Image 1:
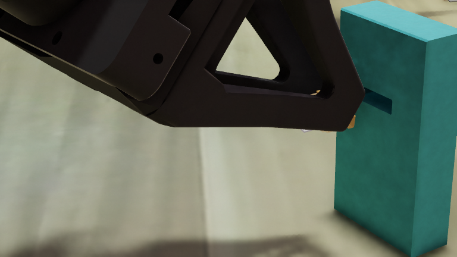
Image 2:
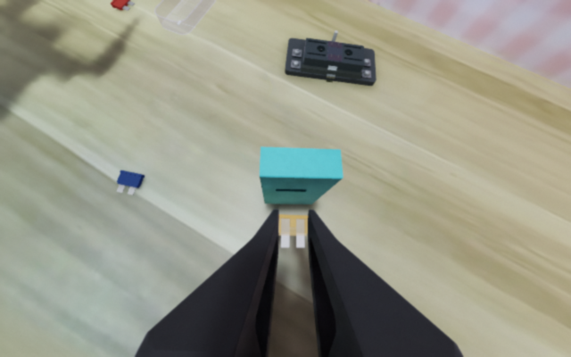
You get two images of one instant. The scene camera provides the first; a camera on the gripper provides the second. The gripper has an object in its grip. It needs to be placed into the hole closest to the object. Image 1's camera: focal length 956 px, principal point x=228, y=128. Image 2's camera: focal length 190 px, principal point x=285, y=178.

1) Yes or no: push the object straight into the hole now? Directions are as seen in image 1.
No. Twist the object 9 degrees counterclockwise, as seen from its back end. Shift the object 1.0 mm away from the camera. Then push it straight in.
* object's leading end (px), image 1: x=337, y=108
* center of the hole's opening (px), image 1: x=372, y=98
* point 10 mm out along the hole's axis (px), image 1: x=348, y=104
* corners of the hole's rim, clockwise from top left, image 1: x=353, y=82, x=392, y=100, x=391, y=115, x=353, y=96
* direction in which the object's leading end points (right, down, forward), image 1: [0.85, -0.24, 0.47]
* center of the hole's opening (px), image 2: x=291, y=190
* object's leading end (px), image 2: x=292, y=215
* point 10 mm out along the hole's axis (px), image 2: x=291, y=206
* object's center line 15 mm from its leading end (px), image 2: x=292, y=242
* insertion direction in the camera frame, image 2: [0.00, -0.95, 0.30]
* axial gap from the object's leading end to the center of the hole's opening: 15.3 mm
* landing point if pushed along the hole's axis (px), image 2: x=292, y=190
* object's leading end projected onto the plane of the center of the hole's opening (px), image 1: x=374, y=97
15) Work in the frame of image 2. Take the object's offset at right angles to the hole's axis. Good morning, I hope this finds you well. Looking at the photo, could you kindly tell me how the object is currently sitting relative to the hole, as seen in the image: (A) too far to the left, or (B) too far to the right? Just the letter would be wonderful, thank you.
B
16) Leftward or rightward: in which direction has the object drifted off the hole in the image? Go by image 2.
Rightward
